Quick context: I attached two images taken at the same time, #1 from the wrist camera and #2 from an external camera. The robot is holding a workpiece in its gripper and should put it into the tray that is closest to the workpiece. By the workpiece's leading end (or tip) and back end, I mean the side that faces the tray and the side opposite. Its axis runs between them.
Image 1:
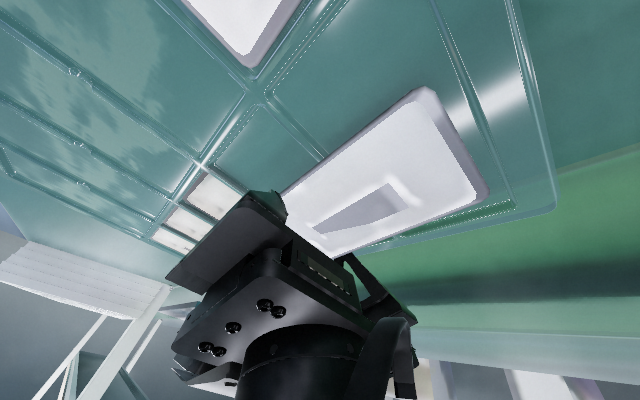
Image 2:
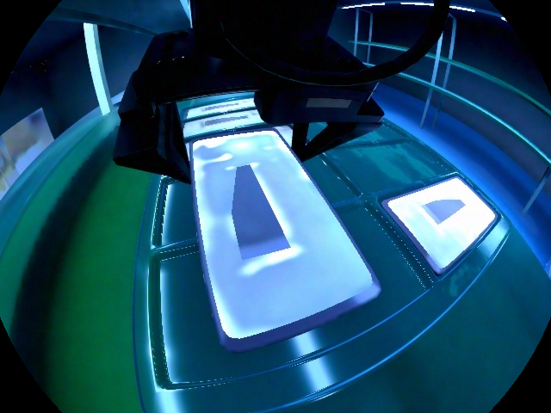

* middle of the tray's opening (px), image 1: x=344, y=183
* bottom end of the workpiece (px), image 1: x=341, y=210
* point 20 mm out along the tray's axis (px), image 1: x=341, y=200
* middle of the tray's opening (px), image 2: x=267, y=224
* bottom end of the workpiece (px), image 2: x=258, y=197
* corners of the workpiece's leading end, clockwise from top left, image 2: x=189, y=142, x=274, y=130, x=382, y=294, x=225, y=357
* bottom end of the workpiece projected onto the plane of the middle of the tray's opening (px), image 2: x=260, y=223
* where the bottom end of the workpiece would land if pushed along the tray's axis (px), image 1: x=345, y=188
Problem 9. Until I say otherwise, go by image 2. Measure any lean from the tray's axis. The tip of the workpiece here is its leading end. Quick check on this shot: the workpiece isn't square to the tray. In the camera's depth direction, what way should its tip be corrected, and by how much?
Toward the camera, 5°
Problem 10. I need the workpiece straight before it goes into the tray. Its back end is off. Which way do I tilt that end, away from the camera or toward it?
Away from the camera.
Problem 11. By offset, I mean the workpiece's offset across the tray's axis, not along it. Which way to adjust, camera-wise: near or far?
Near.
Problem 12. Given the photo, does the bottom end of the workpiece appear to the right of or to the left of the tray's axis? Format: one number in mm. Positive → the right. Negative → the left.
-4.8
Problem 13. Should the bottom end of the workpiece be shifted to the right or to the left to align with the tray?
right
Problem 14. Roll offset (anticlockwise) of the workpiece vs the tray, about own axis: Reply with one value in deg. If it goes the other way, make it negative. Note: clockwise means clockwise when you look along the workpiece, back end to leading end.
+2
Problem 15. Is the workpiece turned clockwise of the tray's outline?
No.
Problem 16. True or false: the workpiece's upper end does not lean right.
false
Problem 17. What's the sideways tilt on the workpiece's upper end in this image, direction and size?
Right, 5°
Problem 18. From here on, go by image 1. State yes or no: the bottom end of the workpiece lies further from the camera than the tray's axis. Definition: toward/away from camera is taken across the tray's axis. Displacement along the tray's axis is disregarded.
yes
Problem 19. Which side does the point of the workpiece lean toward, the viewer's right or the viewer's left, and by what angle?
The viewer's left, 2°
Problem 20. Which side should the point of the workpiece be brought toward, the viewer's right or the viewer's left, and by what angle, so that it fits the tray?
The viewer's right, 2°
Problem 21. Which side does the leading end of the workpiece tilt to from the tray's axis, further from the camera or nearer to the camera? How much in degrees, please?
further, 7 degrees
